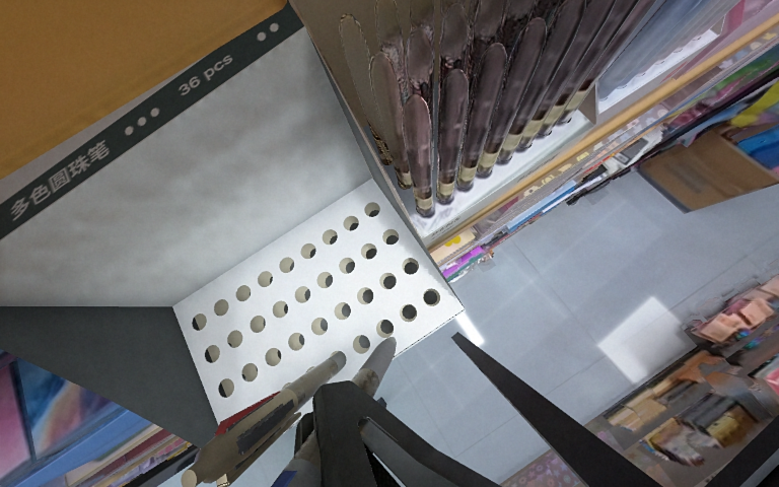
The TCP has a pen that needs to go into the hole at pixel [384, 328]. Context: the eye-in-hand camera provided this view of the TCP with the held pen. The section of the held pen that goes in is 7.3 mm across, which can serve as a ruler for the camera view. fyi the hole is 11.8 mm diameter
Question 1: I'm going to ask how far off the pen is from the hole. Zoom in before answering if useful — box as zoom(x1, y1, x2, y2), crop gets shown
zoom(340, 290, 450, 400)
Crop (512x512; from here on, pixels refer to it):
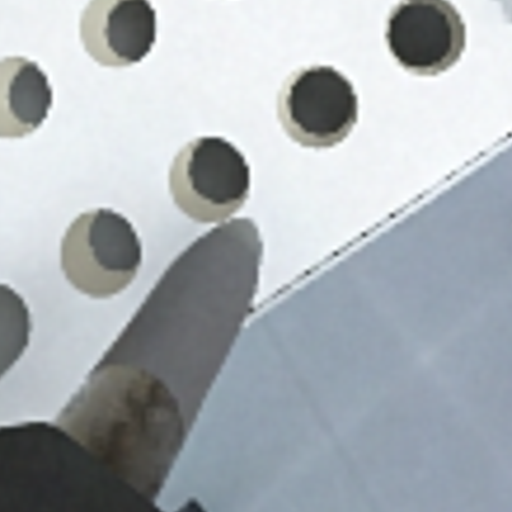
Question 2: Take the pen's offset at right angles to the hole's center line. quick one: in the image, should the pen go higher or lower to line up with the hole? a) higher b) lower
a
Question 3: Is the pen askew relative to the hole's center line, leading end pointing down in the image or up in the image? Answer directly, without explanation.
up
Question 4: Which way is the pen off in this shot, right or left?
It's off to the right.
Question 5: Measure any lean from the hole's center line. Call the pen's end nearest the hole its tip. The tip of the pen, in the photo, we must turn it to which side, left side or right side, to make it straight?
left
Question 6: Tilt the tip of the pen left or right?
Left
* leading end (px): (248, 226)
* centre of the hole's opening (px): (209, 179)
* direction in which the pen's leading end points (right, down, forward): [0.24, 0.00, 0.97]
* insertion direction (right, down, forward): [0.11, 0.22, 0.97]
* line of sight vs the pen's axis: 24 degrees
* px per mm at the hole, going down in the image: 7.3
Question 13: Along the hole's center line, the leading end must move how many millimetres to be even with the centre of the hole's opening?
Can't tell exactly when looking along the axis: probably 8 to 27 mm. A side view would help.
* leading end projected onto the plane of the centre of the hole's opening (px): (255, 214)
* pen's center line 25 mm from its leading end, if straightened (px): (228, 258)
